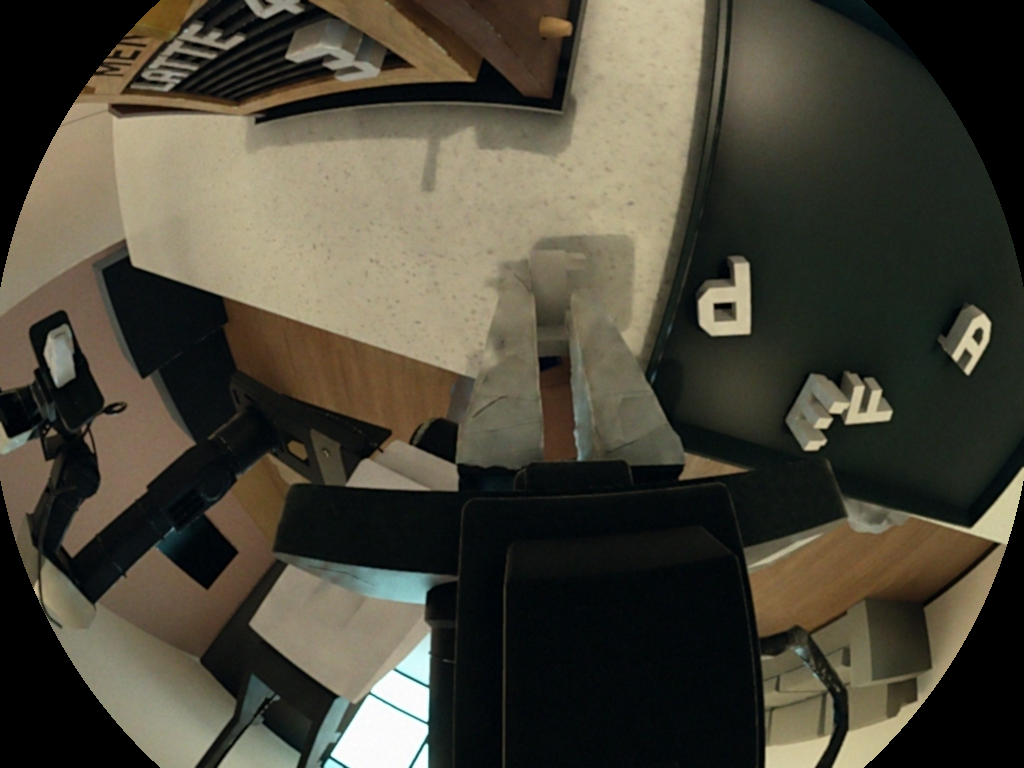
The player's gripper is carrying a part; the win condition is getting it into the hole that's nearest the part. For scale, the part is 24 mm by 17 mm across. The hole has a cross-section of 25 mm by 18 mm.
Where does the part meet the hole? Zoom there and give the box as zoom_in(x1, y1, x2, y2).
zoom_in(500, 220, 680, 400)
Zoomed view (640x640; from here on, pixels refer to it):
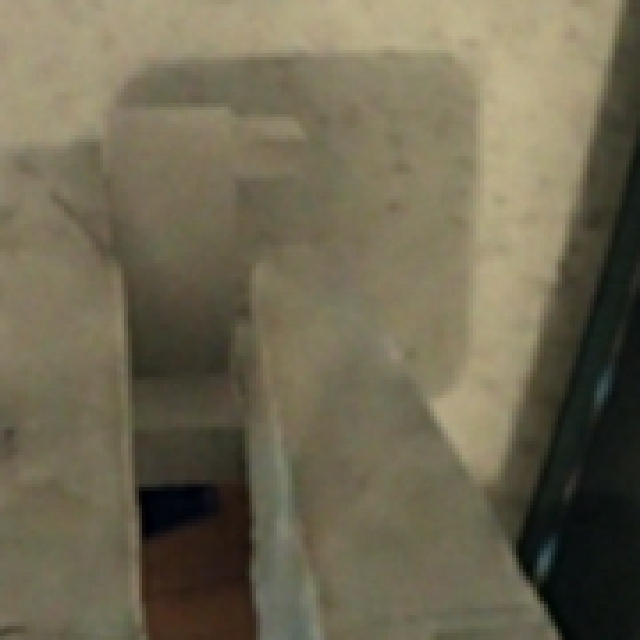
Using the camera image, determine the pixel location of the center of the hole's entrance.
(115, 482)
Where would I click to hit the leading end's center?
(201, 416)
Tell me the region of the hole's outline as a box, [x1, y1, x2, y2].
[26, 425, 212, 556]
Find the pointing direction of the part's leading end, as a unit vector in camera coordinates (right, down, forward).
[0.05, 0.80, 0.60]
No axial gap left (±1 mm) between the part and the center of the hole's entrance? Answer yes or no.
No
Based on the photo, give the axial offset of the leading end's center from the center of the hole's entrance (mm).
7 mm
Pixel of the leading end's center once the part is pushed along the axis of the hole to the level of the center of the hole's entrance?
(214, 481)
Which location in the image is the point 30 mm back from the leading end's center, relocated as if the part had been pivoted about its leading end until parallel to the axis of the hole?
(138, 112)
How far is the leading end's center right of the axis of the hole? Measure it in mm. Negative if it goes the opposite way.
10
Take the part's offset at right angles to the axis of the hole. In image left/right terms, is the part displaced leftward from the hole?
No
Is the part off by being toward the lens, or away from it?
Toward the lens, 4 mm.
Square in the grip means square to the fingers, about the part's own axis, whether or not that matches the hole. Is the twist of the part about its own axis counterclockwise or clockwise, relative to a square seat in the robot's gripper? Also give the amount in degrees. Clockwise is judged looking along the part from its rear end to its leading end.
Counterclockwise, 1°
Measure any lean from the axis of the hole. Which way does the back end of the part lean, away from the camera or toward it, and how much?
Toward the camera, 7 degrees.
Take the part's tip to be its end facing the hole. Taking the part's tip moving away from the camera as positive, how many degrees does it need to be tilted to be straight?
-7°
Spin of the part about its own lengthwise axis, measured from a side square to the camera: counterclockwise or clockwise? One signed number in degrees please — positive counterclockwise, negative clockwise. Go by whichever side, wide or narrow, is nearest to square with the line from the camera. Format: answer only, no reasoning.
7
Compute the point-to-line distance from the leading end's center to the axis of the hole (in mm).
11 mm
